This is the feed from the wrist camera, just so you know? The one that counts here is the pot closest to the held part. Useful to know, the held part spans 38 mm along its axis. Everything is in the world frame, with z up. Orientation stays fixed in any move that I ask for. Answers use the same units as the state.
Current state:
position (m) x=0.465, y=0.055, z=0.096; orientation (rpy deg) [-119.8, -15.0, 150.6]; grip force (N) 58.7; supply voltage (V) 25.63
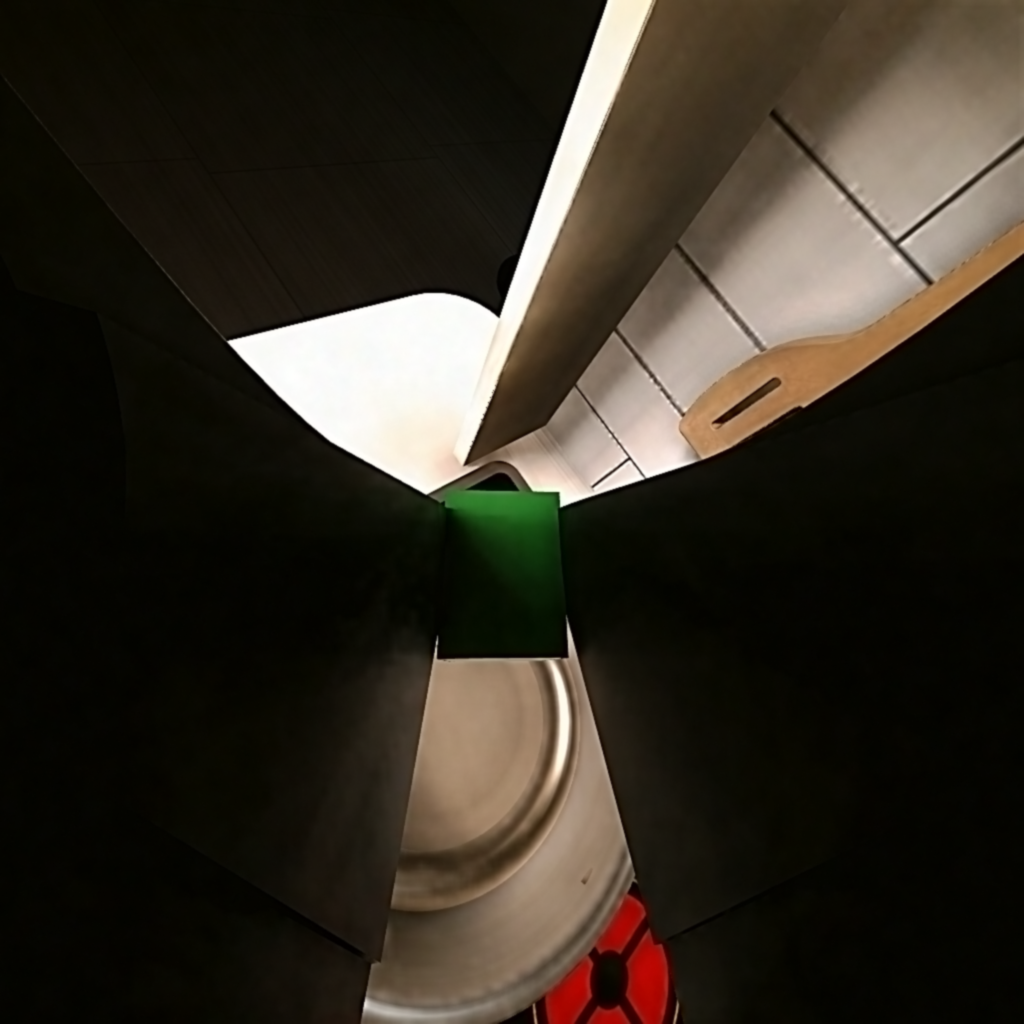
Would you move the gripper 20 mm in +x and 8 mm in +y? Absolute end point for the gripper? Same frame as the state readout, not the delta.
x=0.485, y=0.063, z=0.096
